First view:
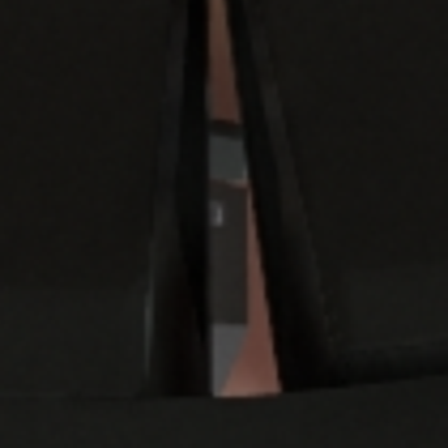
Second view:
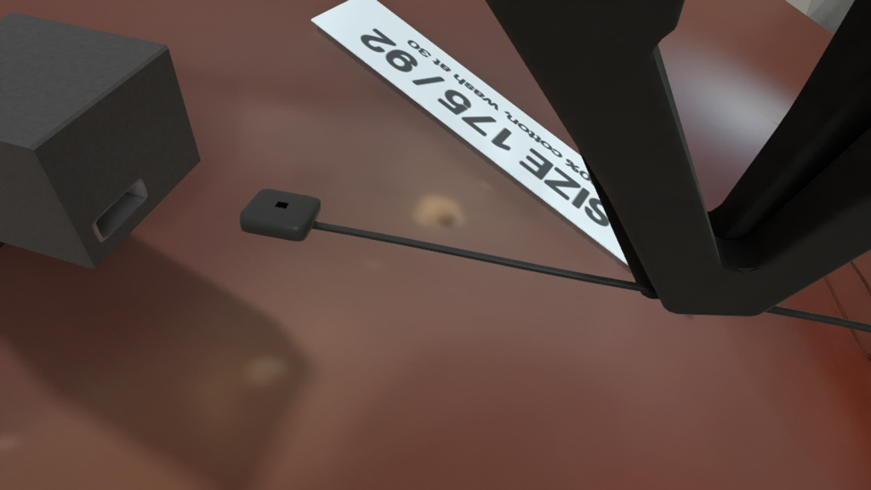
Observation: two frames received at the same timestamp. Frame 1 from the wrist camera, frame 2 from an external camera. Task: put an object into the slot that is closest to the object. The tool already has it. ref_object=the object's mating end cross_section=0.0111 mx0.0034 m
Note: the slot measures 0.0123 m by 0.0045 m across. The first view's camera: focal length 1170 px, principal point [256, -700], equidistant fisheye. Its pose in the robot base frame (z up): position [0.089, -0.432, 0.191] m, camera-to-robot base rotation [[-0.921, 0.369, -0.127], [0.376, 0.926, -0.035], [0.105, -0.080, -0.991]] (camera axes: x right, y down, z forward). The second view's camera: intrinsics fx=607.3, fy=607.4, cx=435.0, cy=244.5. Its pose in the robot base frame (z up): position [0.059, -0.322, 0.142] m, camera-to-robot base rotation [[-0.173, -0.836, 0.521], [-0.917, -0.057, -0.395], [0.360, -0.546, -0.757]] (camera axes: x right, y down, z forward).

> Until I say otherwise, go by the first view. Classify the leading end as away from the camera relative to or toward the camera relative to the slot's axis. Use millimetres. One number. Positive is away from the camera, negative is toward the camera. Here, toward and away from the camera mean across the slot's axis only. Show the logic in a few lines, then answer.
The first view: leading end at [207, 170], slot at [182, 210]
The second view: leading end at [248, 207], slot at [121, 209]
Let g be the gap along the axis, d the offset away from the first view's camera, and s the offset to the right in the first view
s ≈ 2.1 mm
In the first view it looks 6.3 mm out along the axis: 0.51 g + 0.86 d - 0.01 s = 6.3
In the second view it looks 17.7 mm out along the axis: 0.79 g + 0.4 d - 0.46 s = 17.7
Solving: g = 28.4 mm, d = -9.5 mm
So: -9.5

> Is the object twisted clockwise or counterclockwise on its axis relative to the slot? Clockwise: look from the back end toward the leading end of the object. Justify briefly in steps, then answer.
Across its leading end, its midline runs from [168, 162] to [247, 179]
Matched to the slot, that would run from [166, 169] to [249, 171]
So it's rolled about 15° clockwise
So: Clockwise

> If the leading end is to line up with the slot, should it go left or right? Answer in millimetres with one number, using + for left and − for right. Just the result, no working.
2.1

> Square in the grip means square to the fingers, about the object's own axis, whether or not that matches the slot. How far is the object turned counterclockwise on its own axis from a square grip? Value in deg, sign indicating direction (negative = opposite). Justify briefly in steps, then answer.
Across its leading end, its midline runs from [168, 162] to [247, 179]
Square in the fingers, that would run from [166, 171] to [248, 169]
So it's rolled about 18° clockwise
So: -18

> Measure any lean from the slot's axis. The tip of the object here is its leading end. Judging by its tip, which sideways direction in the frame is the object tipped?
Right

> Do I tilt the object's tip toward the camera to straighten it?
No.

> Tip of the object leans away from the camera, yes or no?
No

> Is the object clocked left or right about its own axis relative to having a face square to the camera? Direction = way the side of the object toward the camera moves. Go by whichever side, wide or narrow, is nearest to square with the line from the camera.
Left
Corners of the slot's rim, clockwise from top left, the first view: [142, 194], [222, 202], [222, 225], [141, 218]
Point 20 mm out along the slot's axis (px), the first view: [198, 146]
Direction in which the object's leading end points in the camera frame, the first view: [-0.02, 0.98, 0.21]
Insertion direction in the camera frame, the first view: [-0.16, 0.95, 0.26]
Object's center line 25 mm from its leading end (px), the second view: [397, 236]
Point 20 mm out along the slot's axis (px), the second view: [217, 235]
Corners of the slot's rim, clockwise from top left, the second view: [94, 222], [138, 180], [145, 198], [103, 240]
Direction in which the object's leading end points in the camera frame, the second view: [-0.98, -0.19, 0.05]
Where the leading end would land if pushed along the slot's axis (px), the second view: [101, 169]
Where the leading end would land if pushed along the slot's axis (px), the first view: [183, 261]
